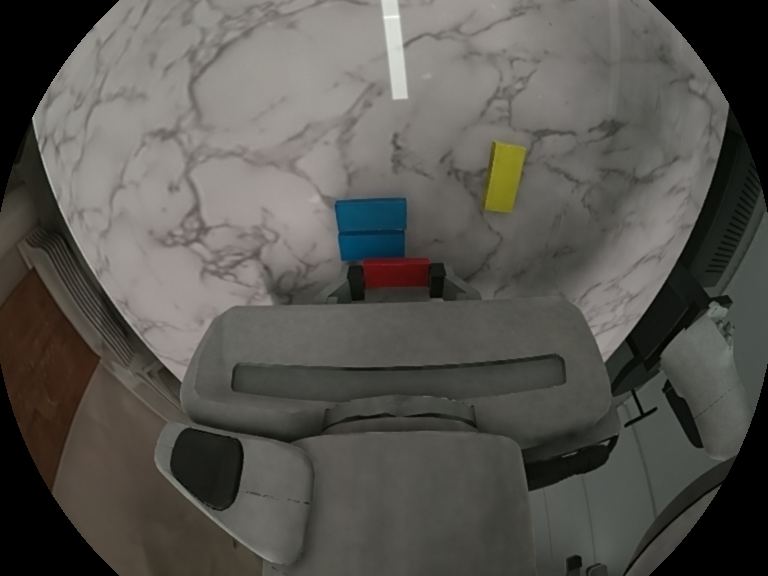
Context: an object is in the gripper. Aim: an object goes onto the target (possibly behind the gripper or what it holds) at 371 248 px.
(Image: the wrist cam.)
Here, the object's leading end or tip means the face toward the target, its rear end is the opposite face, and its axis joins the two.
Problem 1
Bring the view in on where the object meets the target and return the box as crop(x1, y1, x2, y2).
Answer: crop(290, 160, 470, 340)
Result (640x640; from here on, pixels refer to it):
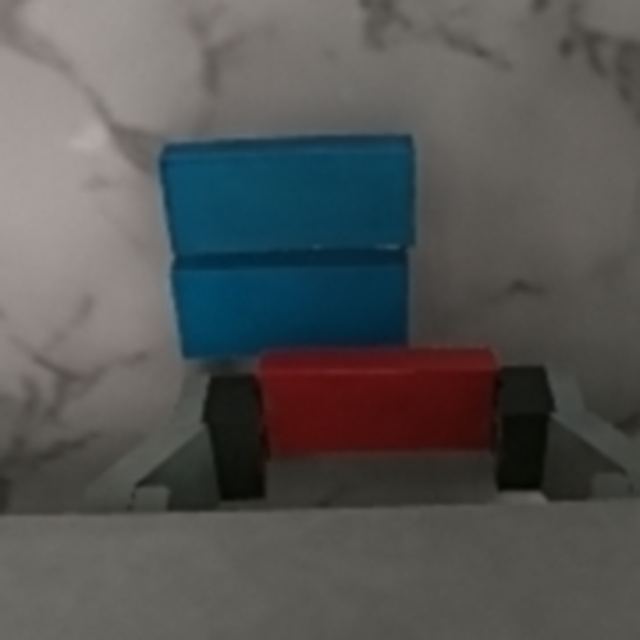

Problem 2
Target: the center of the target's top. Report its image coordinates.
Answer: [290, 314]

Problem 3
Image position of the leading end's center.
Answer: [377, 389]

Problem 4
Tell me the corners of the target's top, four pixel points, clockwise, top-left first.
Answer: [167, 271], [410, 264], [408, 356], [181, 361]

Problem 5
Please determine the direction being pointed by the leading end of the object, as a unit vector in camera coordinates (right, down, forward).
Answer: [0.02, -0.66, 0.75]

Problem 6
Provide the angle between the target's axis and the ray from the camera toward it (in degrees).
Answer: 34

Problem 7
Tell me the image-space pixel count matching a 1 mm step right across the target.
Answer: 5.4

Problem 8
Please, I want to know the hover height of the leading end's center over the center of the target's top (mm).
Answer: 4

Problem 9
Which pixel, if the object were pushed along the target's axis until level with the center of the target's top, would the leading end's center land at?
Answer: [377, 375]

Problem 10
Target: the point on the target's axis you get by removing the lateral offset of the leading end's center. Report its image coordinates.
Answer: [289, 327]

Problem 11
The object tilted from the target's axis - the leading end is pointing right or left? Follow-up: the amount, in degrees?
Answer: 0°

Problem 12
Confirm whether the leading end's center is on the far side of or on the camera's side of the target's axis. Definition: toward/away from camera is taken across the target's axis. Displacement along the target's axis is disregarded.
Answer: Far side

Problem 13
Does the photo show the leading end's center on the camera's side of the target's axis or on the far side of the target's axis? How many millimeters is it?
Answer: 14 mm to the far side

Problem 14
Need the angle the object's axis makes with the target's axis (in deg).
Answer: 1
